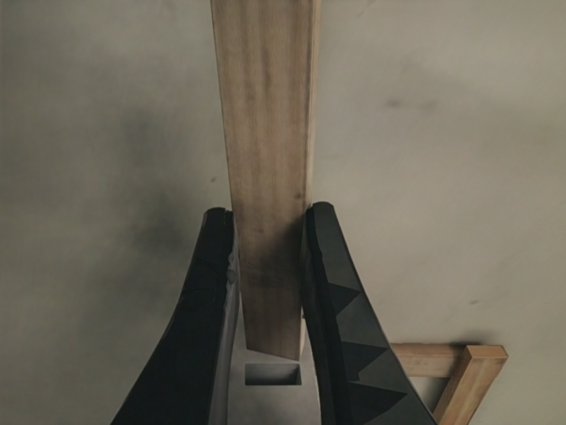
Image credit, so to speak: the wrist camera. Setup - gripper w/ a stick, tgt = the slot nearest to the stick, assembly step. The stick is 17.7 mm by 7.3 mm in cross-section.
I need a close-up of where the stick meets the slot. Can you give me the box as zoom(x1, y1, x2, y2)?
zoom(140, 185, 380, 425)
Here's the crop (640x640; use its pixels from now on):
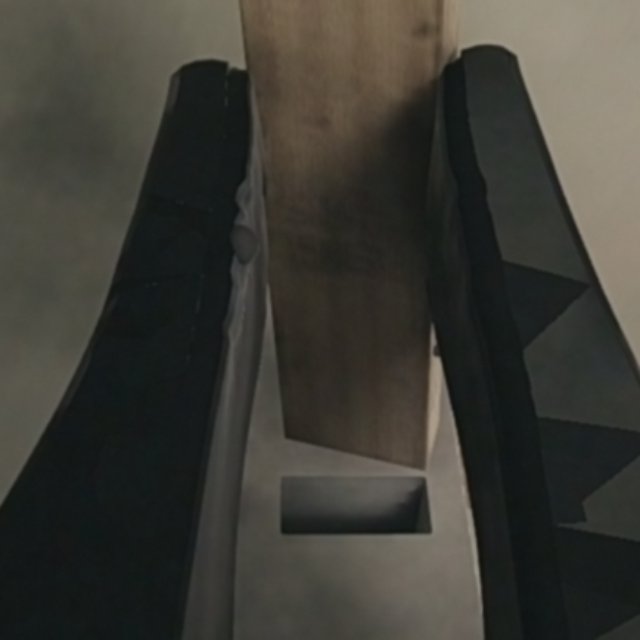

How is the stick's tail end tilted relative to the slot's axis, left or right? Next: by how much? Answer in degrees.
5.0° left

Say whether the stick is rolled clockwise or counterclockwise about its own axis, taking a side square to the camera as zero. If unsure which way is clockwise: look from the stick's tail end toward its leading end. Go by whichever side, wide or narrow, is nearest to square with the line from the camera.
Clockwise

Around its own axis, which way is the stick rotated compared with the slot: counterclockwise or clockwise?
Clockwise

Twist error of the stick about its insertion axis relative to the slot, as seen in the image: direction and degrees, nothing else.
clockwise 17.8°

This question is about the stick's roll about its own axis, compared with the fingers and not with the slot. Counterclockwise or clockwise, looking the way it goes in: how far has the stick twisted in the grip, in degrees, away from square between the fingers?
clockwise, 16.1 degrees

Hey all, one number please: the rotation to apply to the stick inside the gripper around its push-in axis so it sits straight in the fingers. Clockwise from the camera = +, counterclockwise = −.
-16.1°

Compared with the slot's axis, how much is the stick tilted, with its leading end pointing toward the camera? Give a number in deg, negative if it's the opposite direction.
-8.2

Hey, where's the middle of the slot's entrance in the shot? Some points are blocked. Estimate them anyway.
(355, 504)

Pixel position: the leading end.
(362, 430)

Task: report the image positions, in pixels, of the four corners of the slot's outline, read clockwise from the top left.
(280, 475), (425, 476), (432, 534), (280, 534)

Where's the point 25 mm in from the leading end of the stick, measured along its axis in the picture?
(359, 302)

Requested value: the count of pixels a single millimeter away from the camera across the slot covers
6.7

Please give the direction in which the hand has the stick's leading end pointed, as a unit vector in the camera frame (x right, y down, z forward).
[0.00, 0.75, 0.66]

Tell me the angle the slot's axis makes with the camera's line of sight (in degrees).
36.5

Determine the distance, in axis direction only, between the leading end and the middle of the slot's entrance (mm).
14.3

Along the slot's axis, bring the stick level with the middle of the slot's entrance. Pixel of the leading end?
(352, 504)
